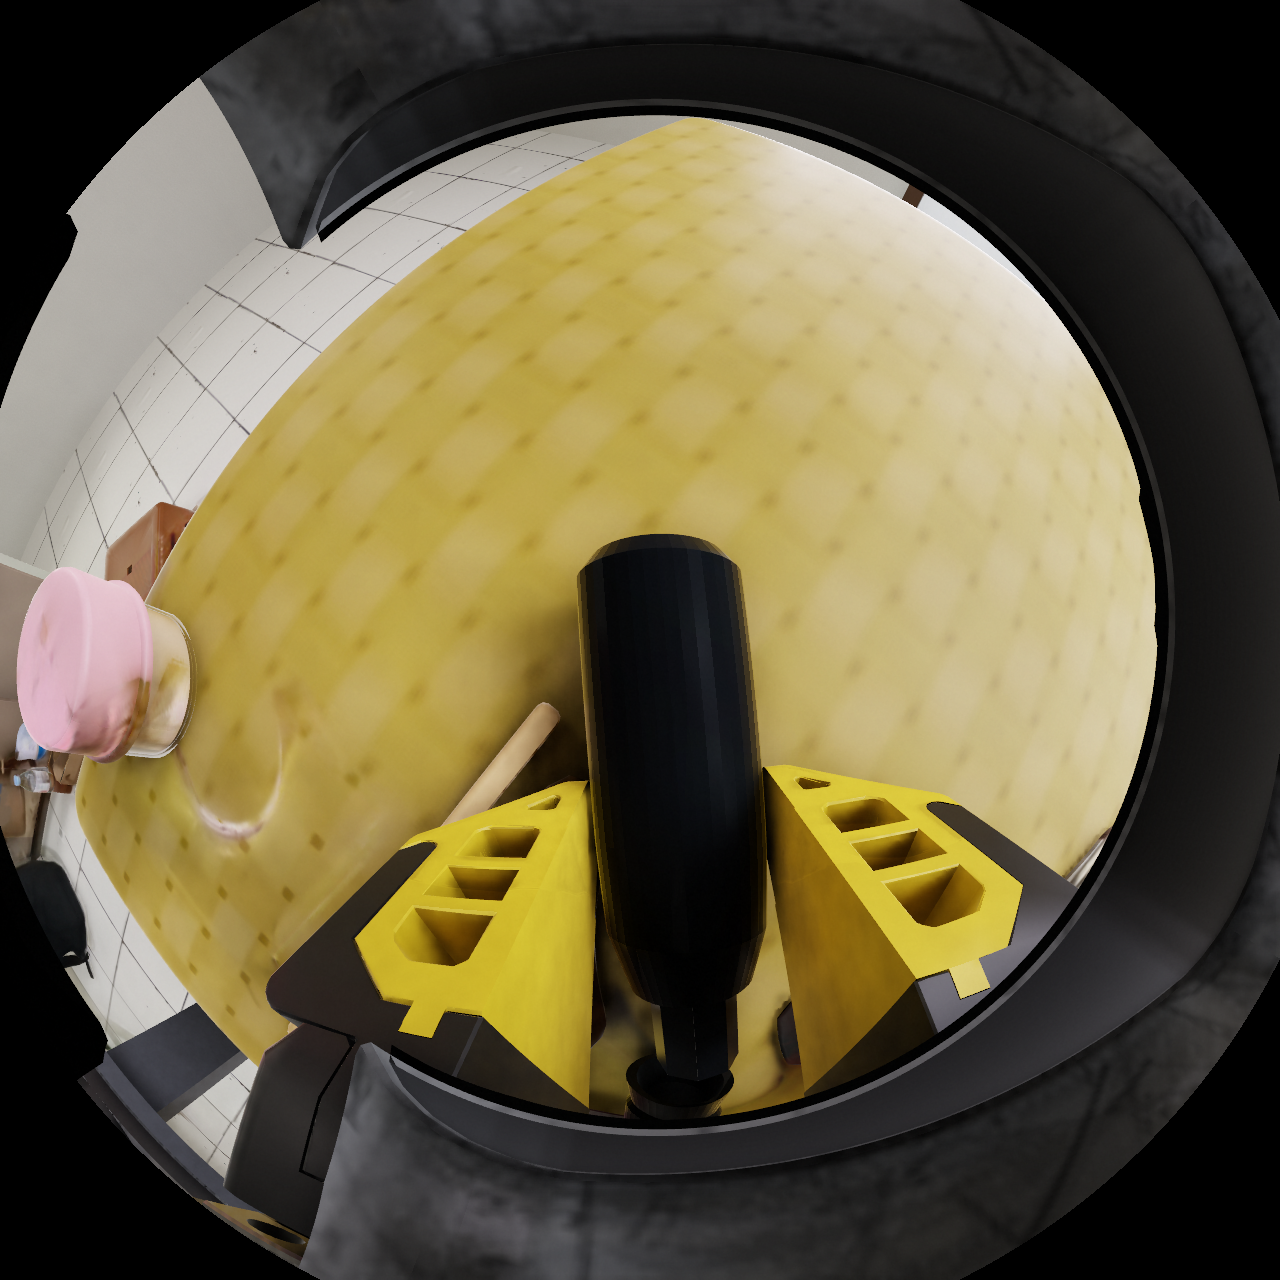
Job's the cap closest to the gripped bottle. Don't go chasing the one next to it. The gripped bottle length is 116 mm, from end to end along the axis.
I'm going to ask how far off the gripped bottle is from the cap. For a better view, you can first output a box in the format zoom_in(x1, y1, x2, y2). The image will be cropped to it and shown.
zoom_in(520, 780, 940, 1200)
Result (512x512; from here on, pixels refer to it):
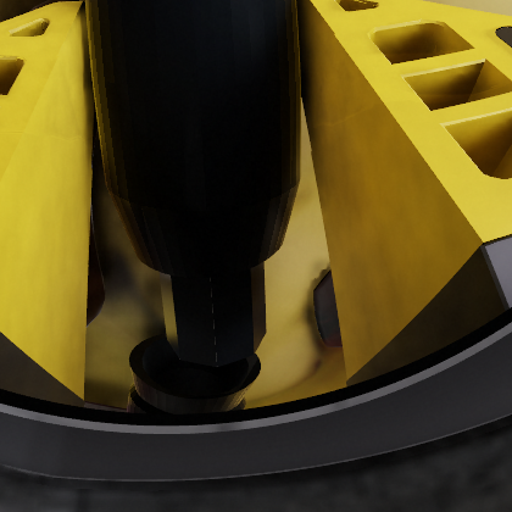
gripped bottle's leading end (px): (216, 337)
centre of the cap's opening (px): (195, 363)
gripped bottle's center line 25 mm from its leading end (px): (210, 236)
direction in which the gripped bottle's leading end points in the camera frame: [0.08, 0.98, -0.16]
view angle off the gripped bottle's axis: 51°
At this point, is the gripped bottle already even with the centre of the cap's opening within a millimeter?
no
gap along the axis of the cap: 9.3 mm
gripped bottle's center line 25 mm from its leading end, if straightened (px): (236, 234)
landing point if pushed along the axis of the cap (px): (209, 370)
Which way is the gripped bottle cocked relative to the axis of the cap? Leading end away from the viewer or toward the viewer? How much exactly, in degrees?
away, 3°
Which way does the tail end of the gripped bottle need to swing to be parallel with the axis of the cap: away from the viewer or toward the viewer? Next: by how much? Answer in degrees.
away, 3°
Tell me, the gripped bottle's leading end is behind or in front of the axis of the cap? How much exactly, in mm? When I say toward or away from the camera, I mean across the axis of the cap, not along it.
in front, 1.7 mm
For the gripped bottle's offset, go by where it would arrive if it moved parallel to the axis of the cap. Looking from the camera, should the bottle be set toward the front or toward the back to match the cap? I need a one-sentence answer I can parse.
It should be set toward the back.
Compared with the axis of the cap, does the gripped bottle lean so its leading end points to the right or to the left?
right
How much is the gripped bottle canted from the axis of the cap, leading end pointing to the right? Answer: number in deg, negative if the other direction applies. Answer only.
11
